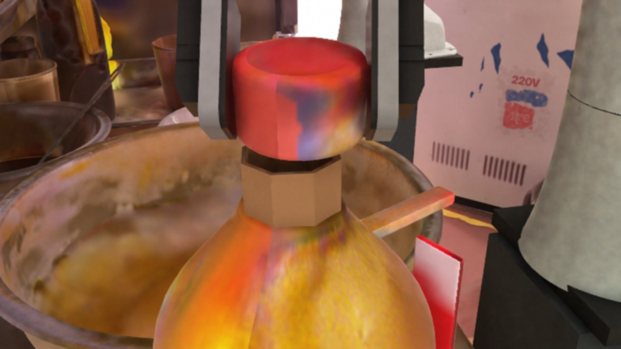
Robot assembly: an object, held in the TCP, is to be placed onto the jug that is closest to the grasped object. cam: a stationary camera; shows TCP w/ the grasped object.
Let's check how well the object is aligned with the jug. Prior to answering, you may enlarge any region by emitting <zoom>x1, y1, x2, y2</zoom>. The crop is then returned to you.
<zoom>210, 10, 410, 210</zoom>
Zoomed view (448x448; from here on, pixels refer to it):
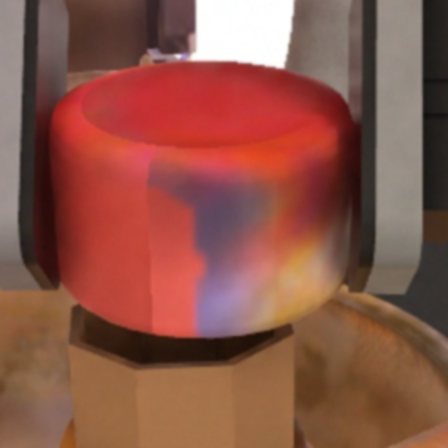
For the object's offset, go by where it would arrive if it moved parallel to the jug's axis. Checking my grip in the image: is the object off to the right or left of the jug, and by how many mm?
Right, 3.2 mm
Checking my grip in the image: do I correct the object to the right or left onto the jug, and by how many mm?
Left, 3.2 mm
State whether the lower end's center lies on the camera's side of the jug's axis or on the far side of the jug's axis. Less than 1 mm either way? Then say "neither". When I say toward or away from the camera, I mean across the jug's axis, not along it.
Camera's side
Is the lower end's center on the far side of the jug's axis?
No
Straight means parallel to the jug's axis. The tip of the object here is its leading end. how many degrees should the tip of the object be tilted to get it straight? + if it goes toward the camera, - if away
+6°
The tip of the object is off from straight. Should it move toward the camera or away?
toward
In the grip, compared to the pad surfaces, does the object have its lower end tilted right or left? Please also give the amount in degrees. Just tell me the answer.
0°
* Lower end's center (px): (203, 269)
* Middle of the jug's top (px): (179, 318)
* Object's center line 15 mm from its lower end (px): (201, 157)
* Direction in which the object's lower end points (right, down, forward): [0.01, 0.85, 0.53]
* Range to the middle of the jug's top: 17.0 cm
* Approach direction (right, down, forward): [0.01, 0.90, 0.44]
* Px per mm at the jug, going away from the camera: 3.2
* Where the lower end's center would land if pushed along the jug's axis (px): (204, 326)
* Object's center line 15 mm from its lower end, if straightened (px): (201, 153)
